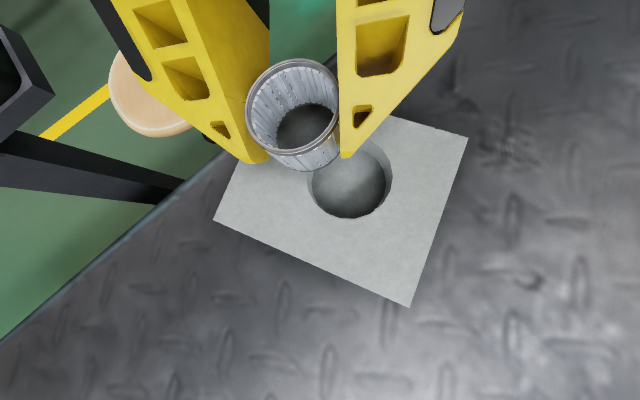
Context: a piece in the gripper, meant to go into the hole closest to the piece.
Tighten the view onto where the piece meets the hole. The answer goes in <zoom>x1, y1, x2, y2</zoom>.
<zoom>210, 0, 480, 270</zoom>
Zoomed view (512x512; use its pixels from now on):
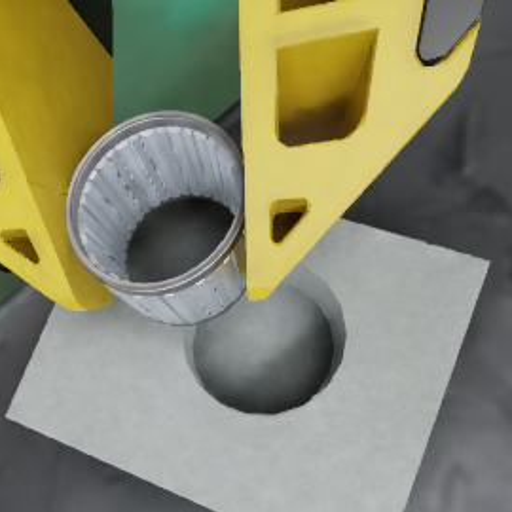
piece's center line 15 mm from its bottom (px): (166, 222)
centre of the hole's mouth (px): (262, 333)
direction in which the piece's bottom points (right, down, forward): [0.20, 0.12, 0.97]
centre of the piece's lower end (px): (186, 258)
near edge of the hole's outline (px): (282, 413)
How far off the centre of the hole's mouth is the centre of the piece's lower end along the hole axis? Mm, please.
Hard to tell from nearly end-on: about 0 to 11 mm. A side view would help.
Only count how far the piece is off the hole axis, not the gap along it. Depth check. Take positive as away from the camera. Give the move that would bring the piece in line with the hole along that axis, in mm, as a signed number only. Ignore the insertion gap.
-20.0
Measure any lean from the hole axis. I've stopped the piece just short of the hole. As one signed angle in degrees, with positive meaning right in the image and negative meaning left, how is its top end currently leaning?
-4°
